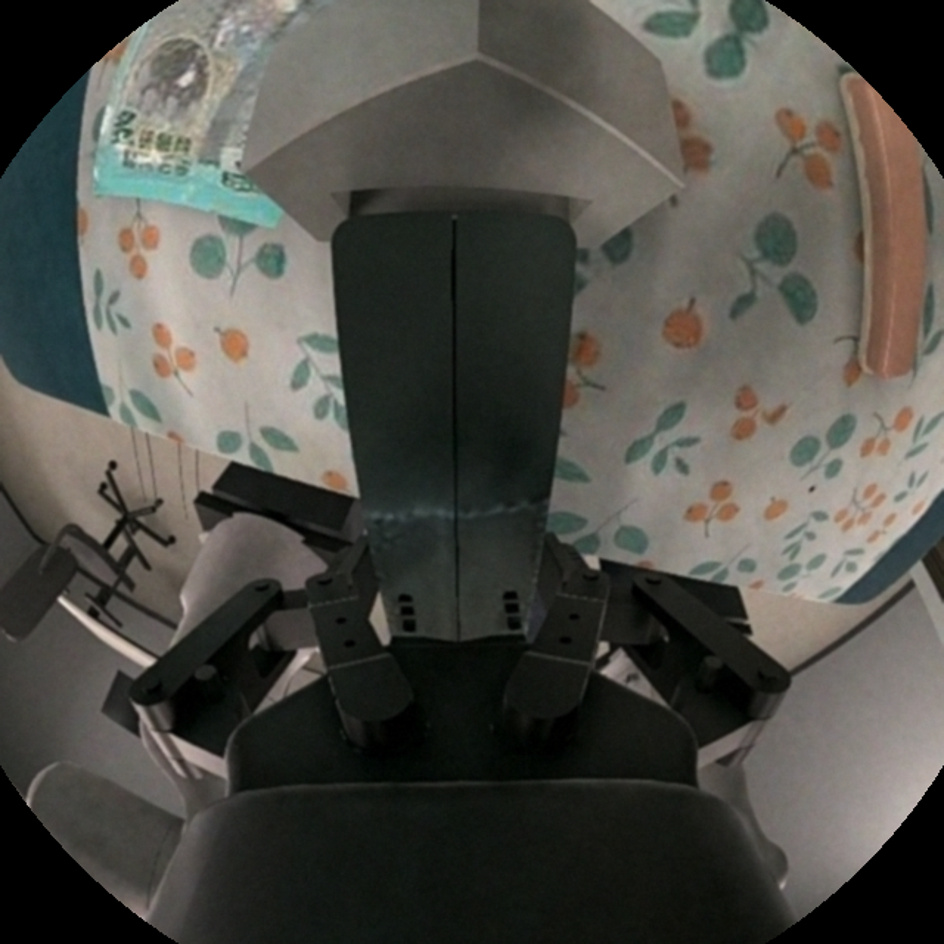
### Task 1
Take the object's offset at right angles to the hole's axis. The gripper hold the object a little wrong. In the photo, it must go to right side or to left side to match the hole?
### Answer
Right side
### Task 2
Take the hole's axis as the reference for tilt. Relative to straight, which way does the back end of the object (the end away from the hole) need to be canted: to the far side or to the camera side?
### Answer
Camera side
